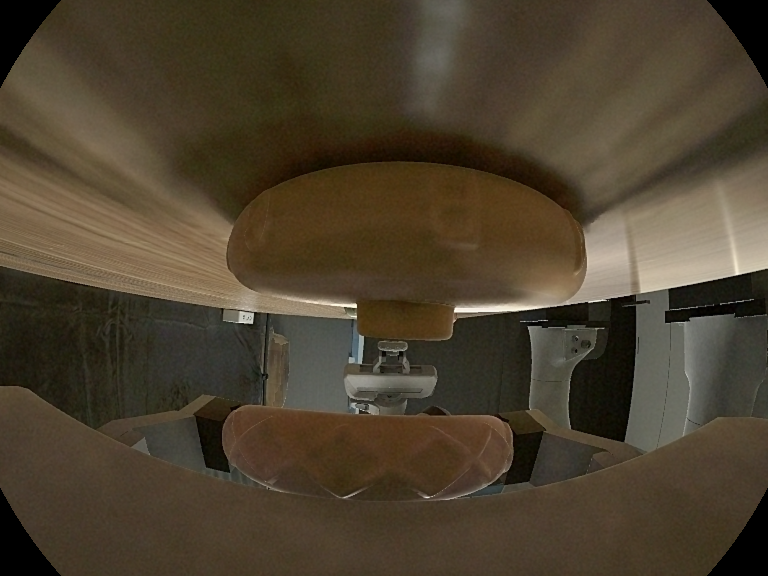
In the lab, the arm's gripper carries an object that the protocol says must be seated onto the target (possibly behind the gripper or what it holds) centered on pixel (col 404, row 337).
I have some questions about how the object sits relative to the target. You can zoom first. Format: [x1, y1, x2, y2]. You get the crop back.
[120, 166, 530, 576]
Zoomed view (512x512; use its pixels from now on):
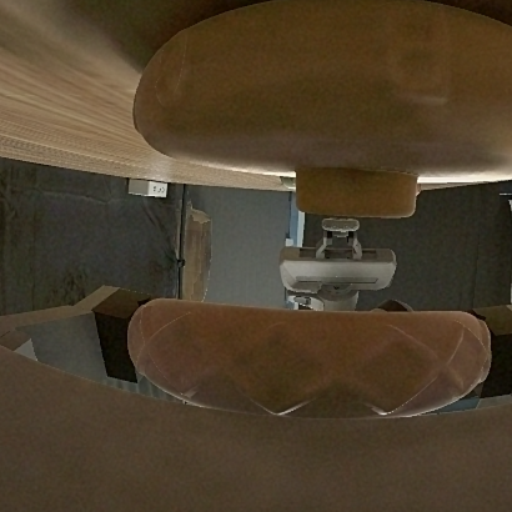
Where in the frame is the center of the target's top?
[354, 214]
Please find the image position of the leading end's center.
[311, 314]
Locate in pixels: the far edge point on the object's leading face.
[317, 316]
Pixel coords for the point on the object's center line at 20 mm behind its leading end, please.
[307, 400]
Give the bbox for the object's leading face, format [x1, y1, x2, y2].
[149, 295, 474, 317]
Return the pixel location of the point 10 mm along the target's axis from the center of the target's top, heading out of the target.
[352, 260]
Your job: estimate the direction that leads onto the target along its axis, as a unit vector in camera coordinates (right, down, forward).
[0.05, -0.99, 0.13]
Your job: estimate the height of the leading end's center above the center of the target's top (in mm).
22.9 mm
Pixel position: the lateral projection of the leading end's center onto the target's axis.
[348, 316]
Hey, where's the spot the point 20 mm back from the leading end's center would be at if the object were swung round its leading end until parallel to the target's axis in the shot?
[307, 391]
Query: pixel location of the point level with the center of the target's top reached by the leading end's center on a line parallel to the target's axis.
[316, 212]
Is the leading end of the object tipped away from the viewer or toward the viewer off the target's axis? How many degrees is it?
Away, 19 deg
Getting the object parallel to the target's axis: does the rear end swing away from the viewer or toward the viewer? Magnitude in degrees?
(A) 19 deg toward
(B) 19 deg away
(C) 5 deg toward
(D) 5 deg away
B
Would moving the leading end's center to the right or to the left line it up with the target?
Right
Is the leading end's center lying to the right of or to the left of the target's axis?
Left
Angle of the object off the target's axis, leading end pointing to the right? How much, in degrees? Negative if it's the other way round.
-1
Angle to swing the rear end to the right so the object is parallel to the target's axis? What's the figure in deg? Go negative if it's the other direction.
-1
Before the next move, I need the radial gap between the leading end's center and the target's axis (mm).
8.4 mm
